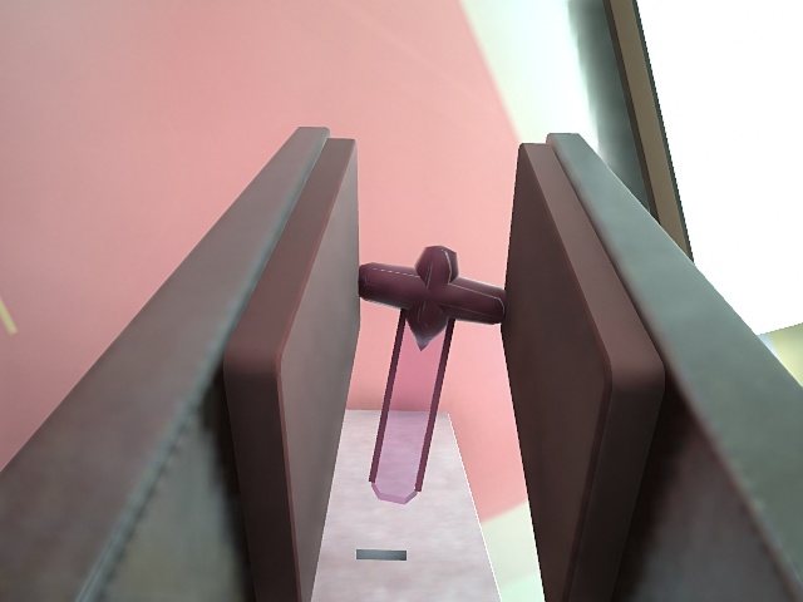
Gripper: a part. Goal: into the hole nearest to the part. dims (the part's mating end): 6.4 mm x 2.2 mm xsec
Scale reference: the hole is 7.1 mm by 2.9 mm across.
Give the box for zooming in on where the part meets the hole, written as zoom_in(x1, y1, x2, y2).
zoom_in(230, 162, 670, 602)
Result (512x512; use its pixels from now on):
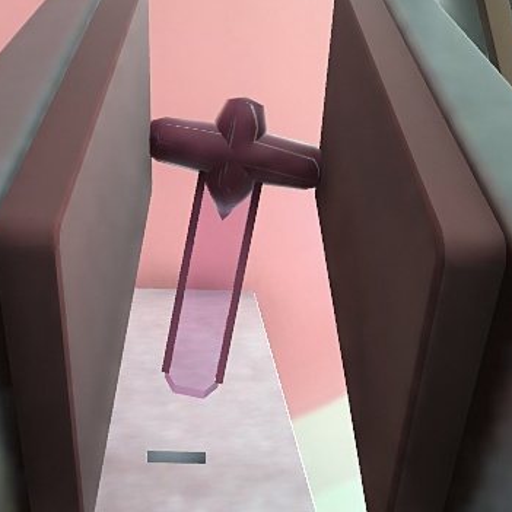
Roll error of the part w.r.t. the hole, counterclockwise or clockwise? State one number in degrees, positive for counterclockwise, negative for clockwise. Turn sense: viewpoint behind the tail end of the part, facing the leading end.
-4
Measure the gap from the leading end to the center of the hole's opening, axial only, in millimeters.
12 mm
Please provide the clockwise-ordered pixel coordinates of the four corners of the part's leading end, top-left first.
(163, 382), (215, 393), (215, 401), (161, 390)
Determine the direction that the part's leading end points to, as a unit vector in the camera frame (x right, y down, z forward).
[-0.18, 0.97, 0.14]
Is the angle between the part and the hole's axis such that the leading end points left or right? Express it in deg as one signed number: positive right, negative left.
-9
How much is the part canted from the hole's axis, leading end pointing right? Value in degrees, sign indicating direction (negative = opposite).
-9
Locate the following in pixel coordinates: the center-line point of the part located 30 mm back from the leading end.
(243, 109)
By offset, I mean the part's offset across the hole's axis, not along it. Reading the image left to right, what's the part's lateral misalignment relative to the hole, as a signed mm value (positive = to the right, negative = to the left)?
+1 mm
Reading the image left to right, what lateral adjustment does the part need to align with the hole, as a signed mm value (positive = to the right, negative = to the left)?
-1 mm
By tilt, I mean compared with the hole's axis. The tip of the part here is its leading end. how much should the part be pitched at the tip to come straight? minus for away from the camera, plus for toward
+2°
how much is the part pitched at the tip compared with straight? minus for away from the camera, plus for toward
-2°
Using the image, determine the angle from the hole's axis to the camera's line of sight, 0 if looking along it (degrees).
63°
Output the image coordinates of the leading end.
(189, 391)
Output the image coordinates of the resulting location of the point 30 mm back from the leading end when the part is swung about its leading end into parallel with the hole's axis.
(196, 103)
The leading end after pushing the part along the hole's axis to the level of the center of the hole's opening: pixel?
(186, 503)
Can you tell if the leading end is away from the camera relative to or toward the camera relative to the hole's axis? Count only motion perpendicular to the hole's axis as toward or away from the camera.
toward
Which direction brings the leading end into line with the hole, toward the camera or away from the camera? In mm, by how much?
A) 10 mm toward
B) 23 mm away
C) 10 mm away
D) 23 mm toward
C
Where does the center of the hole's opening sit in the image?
(176, 457)
